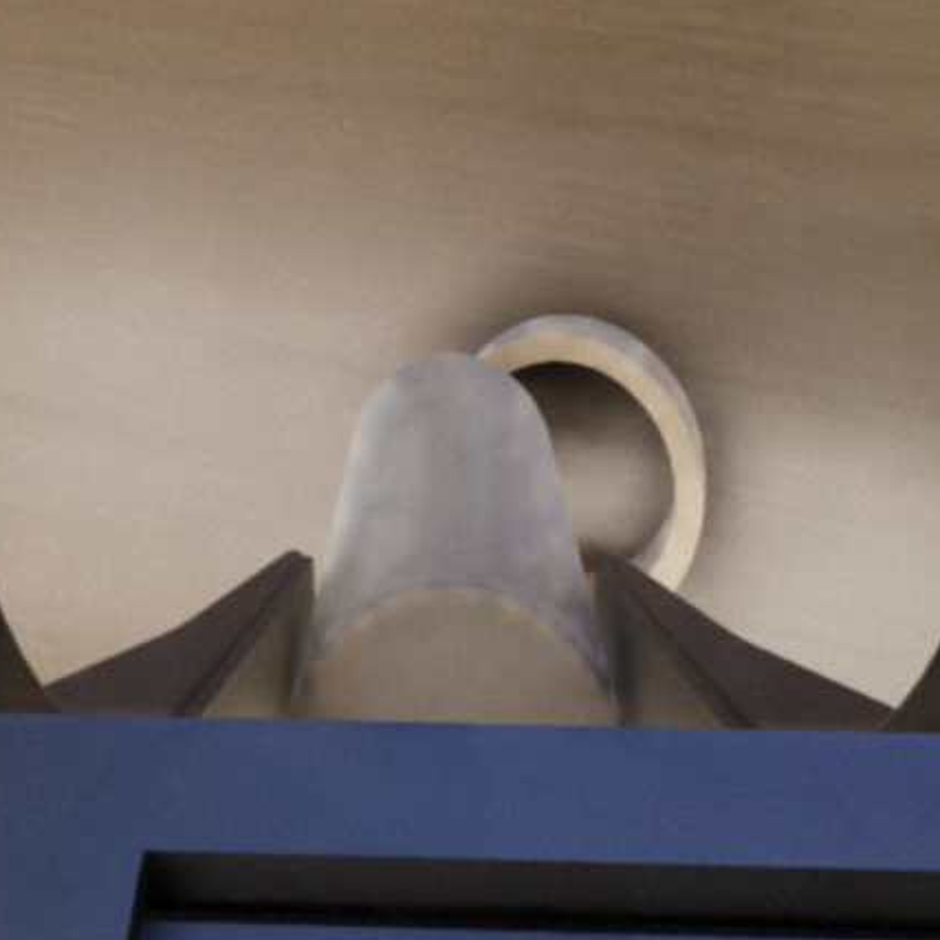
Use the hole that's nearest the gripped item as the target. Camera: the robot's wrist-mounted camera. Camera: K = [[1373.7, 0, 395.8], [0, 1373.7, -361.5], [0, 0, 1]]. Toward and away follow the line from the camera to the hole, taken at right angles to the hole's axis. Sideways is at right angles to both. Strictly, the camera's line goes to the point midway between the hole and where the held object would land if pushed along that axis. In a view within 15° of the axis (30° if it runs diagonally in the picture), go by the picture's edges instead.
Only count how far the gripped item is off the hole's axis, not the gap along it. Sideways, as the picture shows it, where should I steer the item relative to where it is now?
Further right

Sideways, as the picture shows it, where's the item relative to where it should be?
Too far left

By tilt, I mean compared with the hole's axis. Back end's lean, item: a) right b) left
a

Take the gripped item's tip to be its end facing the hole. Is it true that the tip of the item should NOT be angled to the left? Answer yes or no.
yes
